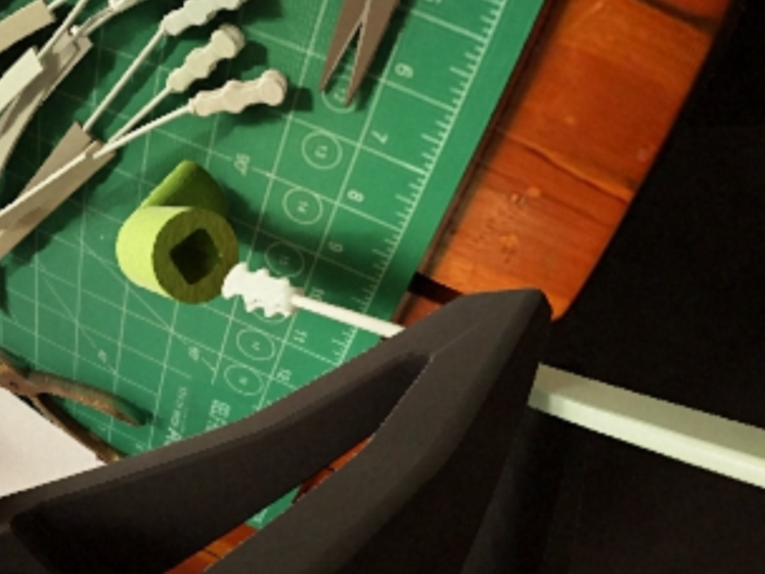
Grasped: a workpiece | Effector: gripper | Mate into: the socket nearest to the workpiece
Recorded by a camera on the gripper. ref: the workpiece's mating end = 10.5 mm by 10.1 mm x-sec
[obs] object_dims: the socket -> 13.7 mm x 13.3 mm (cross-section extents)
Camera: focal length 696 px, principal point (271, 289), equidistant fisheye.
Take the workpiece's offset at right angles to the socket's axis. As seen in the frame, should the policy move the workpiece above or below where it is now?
Above
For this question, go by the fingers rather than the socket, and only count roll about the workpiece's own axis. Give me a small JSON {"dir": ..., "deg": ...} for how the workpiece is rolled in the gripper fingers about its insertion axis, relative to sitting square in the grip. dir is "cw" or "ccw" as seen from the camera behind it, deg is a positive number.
{"dir": "ccw", "deg": 21}
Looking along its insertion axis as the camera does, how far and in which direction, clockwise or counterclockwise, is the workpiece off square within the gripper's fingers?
It's 21° counterclockwise off square in the fingers.
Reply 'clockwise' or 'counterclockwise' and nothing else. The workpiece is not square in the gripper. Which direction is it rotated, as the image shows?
counterclockwise
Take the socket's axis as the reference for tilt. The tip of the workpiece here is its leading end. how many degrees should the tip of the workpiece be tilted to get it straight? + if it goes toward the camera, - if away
+2°
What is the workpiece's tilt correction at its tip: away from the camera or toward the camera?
The tip needs 2° toward the camera.
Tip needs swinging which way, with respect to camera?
Toward the camera.
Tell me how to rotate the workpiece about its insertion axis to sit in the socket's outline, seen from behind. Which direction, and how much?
Clockwise, 23 degrees
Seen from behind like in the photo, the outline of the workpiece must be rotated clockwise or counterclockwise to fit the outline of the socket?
clockwise
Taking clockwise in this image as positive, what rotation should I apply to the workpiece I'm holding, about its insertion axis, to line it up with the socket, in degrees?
+23°
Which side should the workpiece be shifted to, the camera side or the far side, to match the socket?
The camera side, 3.8 mm.
